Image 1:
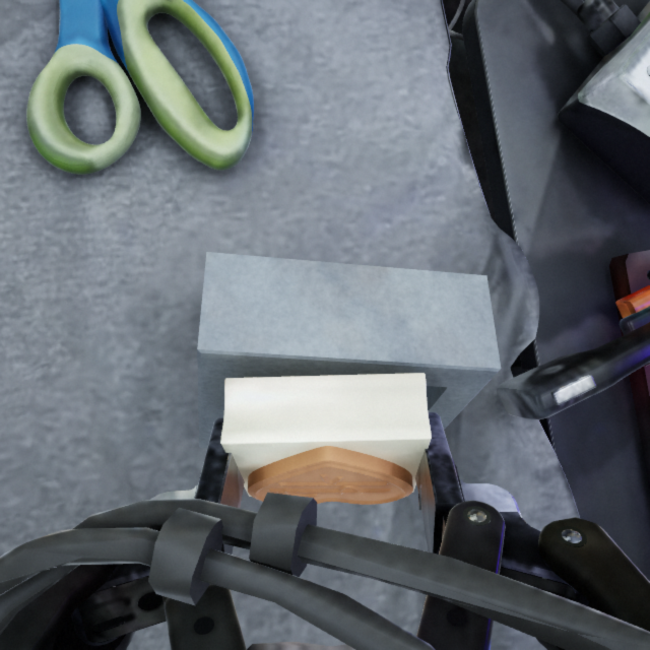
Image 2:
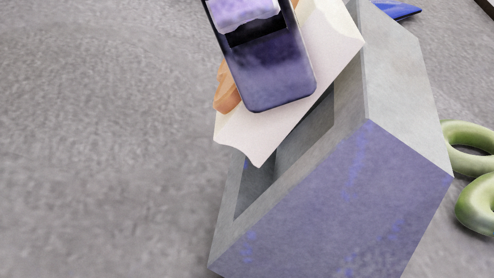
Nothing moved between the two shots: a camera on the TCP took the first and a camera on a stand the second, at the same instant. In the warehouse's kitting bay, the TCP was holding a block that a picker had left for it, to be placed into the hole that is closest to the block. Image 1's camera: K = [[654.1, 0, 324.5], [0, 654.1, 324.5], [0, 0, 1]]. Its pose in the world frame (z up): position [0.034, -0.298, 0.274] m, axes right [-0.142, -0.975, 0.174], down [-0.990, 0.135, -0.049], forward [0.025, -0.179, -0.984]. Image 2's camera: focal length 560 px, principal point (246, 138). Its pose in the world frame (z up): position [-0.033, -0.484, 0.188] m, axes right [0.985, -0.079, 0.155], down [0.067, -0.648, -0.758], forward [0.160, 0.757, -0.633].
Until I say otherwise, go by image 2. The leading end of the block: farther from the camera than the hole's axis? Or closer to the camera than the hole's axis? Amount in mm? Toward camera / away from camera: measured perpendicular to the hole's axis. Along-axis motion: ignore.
1 mm closer

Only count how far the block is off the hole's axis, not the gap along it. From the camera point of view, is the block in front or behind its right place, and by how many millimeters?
In front, 1 mm

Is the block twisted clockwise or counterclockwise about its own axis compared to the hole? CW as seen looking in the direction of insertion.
Counterclockwise

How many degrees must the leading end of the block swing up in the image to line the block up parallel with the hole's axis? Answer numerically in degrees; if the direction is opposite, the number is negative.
0

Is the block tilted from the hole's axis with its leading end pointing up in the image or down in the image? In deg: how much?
0°

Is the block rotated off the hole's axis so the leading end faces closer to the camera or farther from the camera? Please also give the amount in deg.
0°

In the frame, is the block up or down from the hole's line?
It's up from the line in the frame.
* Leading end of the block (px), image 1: (327, 411)
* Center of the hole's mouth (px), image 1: (341, 415)
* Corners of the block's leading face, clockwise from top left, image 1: (224, 377), (425, 372), (409, 438), (251, 442)
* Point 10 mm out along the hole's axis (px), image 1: (342, 445)
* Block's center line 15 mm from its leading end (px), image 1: (328, 462)
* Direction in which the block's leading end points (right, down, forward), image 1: [-0.01, -0.87, 0.48]
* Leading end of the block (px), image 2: (302, 77)
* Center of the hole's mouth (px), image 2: (284, 127)
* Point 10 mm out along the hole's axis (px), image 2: (261, 112)
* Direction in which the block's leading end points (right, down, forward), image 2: [0.81, 0.51, 0.27]
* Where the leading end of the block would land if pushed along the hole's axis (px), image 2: (314, 85)
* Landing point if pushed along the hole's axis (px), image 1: (327, 394)

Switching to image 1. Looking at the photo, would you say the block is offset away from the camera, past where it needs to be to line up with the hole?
No

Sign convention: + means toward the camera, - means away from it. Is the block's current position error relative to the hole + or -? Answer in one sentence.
The error is +.
